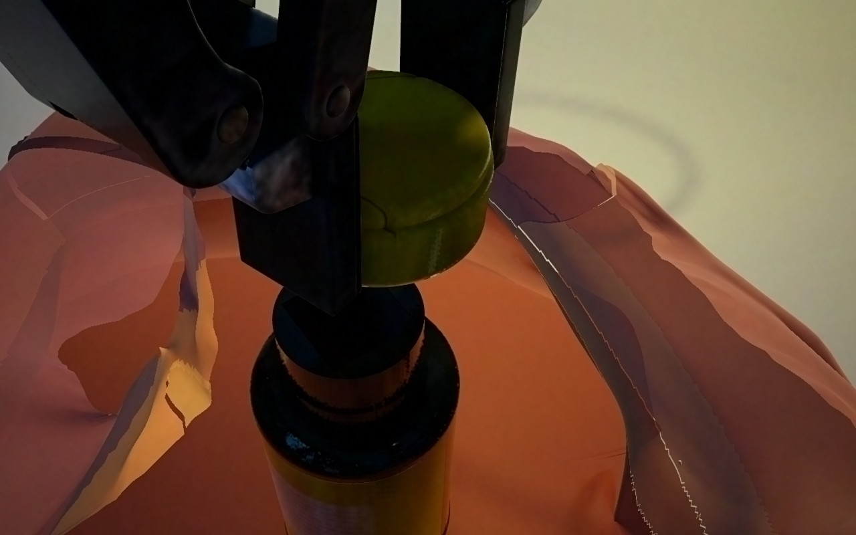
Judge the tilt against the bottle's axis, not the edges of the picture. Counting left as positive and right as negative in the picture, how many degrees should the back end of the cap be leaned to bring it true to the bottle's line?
2°
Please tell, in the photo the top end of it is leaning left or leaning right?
right
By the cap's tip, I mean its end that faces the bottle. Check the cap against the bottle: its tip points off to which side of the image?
Left
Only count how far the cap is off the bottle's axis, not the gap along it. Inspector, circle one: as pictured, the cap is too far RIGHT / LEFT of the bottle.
Right
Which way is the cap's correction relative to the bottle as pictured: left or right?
Left
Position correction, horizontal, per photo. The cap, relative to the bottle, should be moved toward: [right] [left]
Left
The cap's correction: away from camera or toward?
Away from the camera.
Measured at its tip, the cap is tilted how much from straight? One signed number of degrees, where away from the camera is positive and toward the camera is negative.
-5°
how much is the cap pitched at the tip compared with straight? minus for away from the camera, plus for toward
+5°
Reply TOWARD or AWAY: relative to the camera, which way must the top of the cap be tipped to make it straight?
TOWARD
